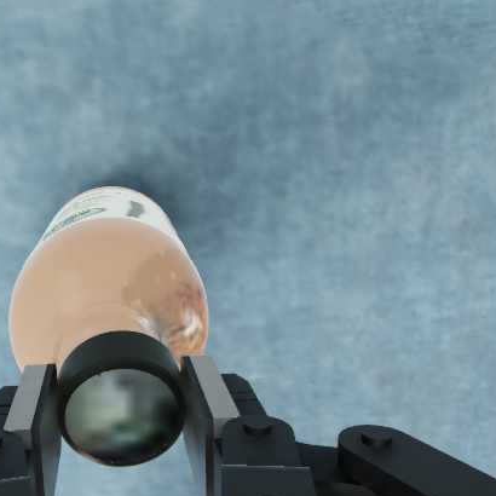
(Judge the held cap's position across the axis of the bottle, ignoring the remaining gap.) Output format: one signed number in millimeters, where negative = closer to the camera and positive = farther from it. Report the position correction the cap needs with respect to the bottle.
0.7
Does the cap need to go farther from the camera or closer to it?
Farther from the camera, by 0.7 mm.
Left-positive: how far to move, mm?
3.1 mm
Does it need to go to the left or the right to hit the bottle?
left
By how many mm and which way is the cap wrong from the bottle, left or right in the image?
3.1 mm right
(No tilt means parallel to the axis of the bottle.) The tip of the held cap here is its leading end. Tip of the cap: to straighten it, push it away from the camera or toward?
Away
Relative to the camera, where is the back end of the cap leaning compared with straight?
Away from the camera
